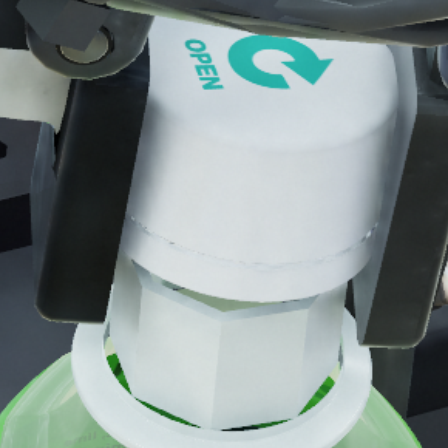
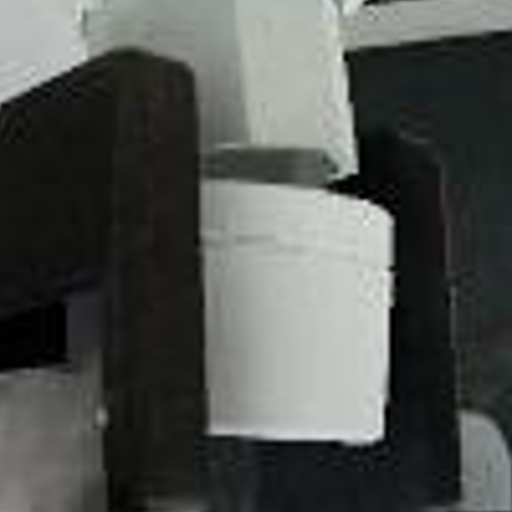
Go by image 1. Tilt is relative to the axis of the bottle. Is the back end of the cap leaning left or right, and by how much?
Right, 3°
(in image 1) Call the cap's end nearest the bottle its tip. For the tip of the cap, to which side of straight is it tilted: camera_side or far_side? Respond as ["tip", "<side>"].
["tip", "camera_side"]
